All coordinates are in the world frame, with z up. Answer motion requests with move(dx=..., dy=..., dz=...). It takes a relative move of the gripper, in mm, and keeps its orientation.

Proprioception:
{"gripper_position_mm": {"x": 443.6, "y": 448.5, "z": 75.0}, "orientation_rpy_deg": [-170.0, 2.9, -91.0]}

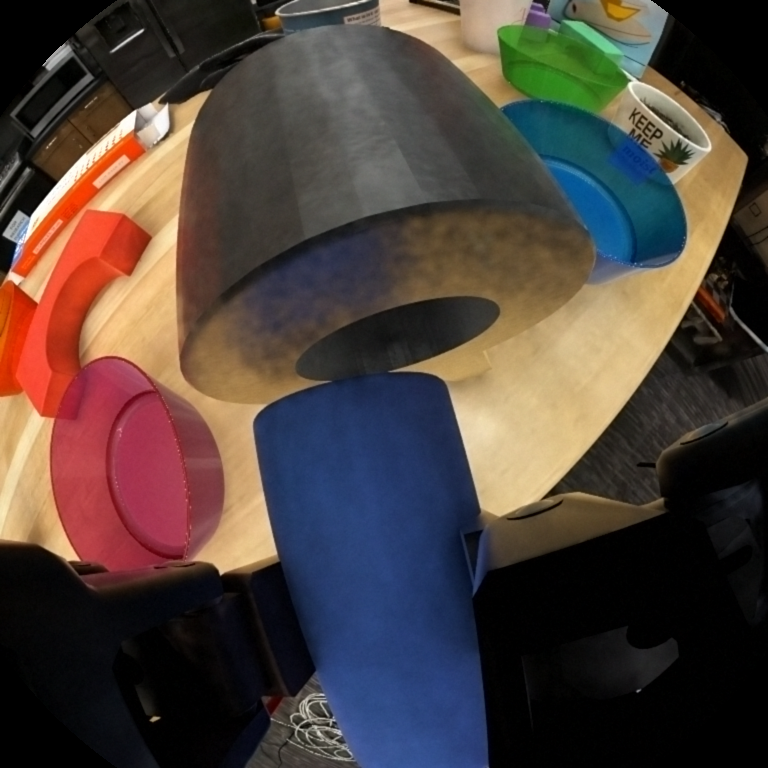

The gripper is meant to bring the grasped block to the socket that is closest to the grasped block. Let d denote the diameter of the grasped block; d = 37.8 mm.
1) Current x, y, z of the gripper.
{"x": 443.6, "y": 448.5, "z": 75.0}
